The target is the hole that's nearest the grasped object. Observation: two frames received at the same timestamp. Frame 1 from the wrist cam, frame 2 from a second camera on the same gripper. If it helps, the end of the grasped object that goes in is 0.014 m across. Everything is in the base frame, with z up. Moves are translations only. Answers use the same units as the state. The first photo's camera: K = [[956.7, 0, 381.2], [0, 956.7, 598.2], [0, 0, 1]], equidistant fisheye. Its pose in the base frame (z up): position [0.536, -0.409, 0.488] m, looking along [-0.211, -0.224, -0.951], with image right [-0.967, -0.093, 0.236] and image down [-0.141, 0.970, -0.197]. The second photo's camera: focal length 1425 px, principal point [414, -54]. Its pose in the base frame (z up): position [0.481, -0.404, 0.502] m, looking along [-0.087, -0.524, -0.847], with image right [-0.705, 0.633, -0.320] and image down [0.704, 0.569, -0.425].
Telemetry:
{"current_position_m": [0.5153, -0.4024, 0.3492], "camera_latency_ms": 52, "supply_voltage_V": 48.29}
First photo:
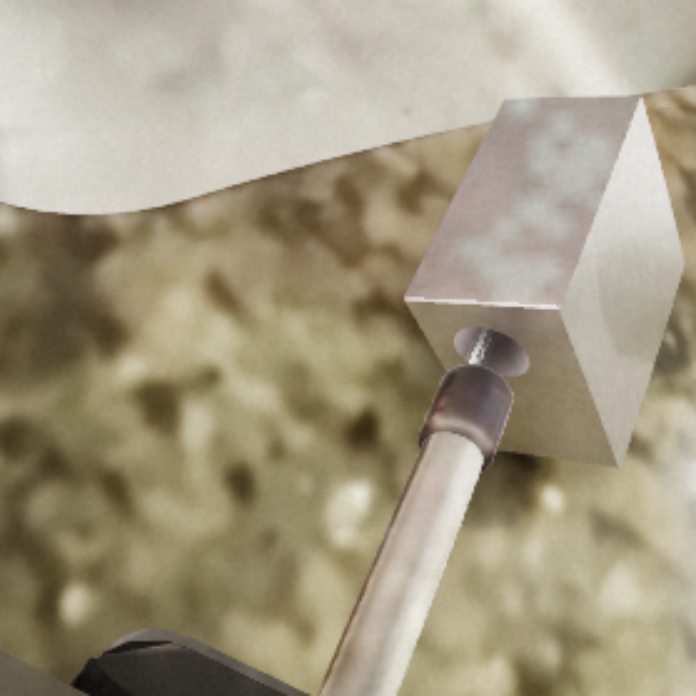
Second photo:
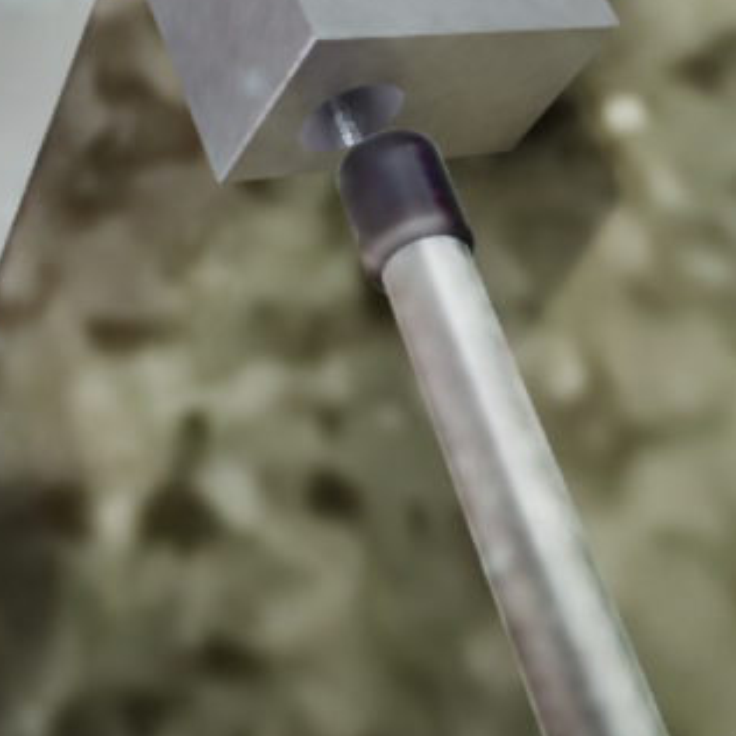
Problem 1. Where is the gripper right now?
[0.5153, -0.4024, 0.3492]
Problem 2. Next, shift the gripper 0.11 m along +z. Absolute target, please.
[0.5153, -0.4024, 0.4592]
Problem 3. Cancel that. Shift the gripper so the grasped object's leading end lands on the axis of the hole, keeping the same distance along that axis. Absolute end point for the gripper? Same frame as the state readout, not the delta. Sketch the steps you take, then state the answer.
Now at [0.5153, -0.4024, 0.3492]
Move by [0.0009, -0.0003, 0.0041]
x: 0.5153 + 0.0009 = 0.5162
y: -0.4024 - 0.0003 = -0.4027
z: 0.3492 + 0.0041 = 0.3533
Final answer: [0.5162, -0.4027, 0.3533]
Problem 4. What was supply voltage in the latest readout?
48.29 V
